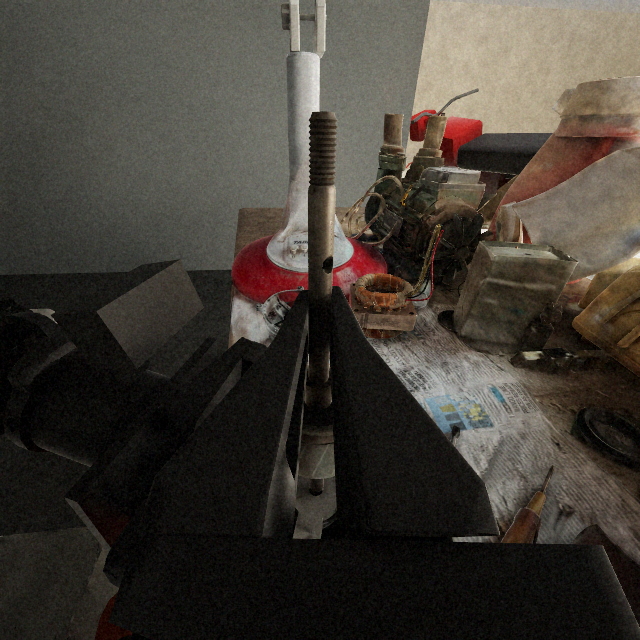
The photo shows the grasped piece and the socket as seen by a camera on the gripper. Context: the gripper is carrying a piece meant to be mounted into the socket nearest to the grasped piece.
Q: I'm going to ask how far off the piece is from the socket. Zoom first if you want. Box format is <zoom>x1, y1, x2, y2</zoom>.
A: <zoom>270, 430, 370, 530</zoom>
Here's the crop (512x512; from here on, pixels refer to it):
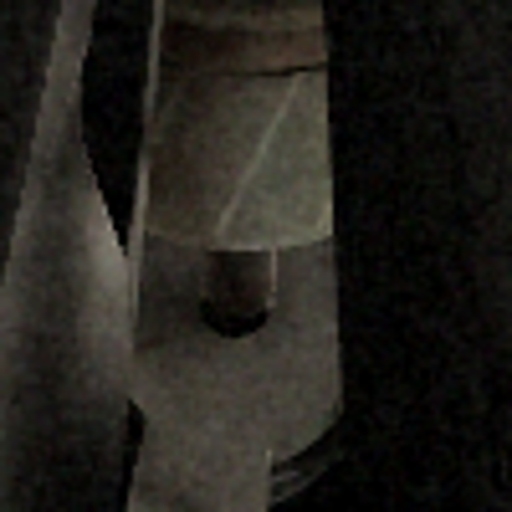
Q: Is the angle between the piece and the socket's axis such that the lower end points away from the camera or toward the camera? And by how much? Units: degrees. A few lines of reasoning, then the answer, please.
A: If it were straight, the piece would be seen about 26° from end-on
It's seen about 30° from end-on
Its rear end leans 30 - 26 = 4° away from the camera, so its lower end points toward the camera
So: 4 degrees toward
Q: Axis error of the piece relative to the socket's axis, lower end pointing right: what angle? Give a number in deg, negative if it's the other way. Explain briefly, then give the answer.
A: Lower end at (239, 282)
30 mm back along its center line: (242, 104)
If it were straight, that would be at (243, 126)
The difference has a component of 1.3 px left
At about 10.27 px/mm, that's 1.3 / 10.27 = 0.1 mm
Its rear end leans asin(0.1 / 30) = 0° that way
So: 0
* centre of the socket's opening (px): (235, 297)
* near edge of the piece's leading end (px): (238, 318)
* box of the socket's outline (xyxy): [198, 260, 272, 336]
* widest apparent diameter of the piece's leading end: 72 px
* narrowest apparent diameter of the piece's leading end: 71 px
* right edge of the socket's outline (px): (272, 298)
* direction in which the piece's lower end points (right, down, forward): [-0.02, 0.87, 0.50]
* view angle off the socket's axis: 26 degrees
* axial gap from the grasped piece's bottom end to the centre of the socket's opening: 4.5 mm
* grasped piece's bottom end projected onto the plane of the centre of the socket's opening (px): (238, 303)
